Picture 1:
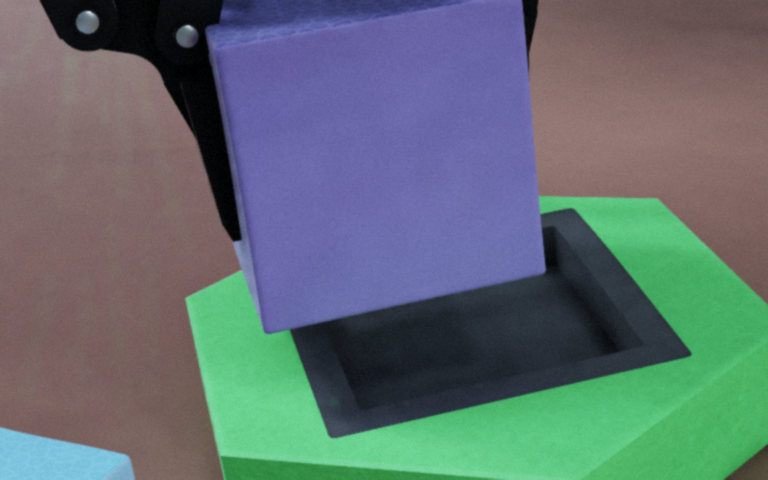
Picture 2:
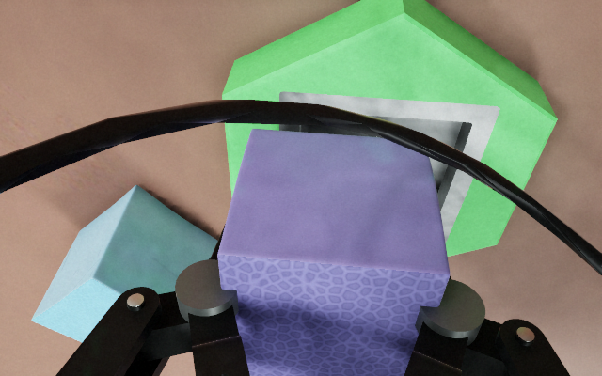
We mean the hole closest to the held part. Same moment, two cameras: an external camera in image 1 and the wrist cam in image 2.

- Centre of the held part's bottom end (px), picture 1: x=379, y=253
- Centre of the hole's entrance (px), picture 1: x=466, y=308
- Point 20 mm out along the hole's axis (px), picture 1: x=458, y=230
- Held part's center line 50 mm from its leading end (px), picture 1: x=348, y=35
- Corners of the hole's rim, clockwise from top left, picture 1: x=305, y=278, x=553, y=225, x=652, y=344, x=359, y=411
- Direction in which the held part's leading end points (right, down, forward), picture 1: [0.13, 0.92, 0.38]
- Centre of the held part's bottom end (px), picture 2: x=331, y=198
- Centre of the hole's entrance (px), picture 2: x=374, y=179
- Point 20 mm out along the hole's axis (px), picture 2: x=375, y=213
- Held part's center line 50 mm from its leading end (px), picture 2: x=326, y=304
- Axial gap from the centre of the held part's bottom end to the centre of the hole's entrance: 17 mm
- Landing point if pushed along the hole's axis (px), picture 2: x=332, y=170
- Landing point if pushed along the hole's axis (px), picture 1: x=388, y=318

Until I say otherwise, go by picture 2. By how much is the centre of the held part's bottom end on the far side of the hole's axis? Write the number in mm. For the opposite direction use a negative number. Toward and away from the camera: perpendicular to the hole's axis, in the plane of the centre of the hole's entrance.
-5

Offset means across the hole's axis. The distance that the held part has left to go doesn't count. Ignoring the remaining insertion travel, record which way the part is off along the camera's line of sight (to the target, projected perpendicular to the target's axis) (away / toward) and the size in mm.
Toward, 5 mm

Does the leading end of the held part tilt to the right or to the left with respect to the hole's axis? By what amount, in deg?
0 degrees

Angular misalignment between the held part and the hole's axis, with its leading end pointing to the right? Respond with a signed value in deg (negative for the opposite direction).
0

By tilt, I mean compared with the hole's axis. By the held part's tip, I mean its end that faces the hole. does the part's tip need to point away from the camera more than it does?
no

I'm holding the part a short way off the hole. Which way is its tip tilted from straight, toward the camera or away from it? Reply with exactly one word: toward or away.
away
